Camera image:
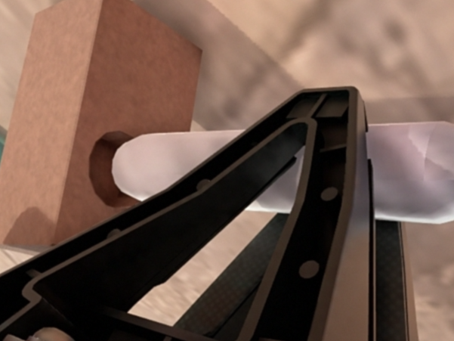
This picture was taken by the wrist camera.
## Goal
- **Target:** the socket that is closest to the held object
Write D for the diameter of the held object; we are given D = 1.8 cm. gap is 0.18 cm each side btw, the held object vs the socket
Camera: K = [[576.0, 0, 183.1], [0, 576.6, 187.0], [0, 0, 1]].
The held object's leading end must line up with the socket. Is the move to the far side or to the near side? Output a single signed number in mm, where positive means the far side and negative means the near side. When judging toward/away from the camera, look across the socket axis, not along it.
0
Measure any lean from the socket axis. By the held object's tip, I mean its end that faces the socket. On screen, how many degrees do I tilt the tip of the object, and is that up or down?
5.1°, down
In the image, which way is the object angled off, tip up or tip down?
Tip up
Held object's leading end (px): (131, 168)
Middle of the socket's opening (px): (119, 169)
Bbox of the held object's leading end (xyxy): [110, 140, 151, 195]
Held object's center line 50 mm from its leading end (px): (297, 170)
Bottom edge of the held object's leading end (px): (133, 195)
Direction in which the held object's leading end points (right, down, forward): [-0.75, -0.03, 0.66]
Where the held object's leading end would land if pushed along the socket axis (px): (118, 169)
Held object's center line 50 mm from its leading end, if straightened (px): (295, 149)
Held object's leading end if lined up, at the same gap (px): (133, 168)
